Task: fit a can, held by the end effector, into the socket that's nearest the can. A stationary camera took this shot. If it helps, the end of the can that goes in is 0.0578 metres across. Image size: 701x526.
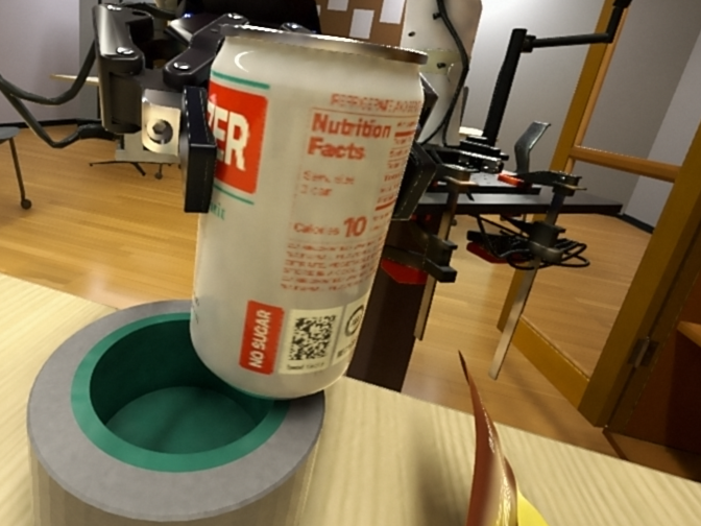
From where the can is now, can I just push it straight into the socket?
Not yet. Swing the can's top 5° away from the camera, pivoting on its bottom. Shift the can 27.0 mm left and 11.9 mm towards the camera. Then guide it straight in.
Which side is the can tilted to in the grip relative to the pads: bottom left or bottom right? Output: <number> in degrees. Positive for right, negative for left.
0
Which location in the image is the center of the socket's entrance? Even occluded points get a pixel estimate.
[187, 372]
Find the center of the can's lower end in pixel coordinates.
[268, 348]
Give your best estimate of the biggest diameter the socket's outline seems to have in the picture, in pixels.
188
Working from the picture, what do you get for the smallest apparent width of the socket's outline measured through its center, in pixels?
134
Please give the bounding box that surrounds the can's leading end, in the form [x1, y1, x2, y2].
[203, 307, 332, 402]
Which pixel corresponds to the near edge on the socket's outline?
[166, 453]
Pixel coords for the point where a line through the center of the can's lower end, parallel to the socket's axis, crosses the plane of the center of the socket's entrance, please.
[267, 357]
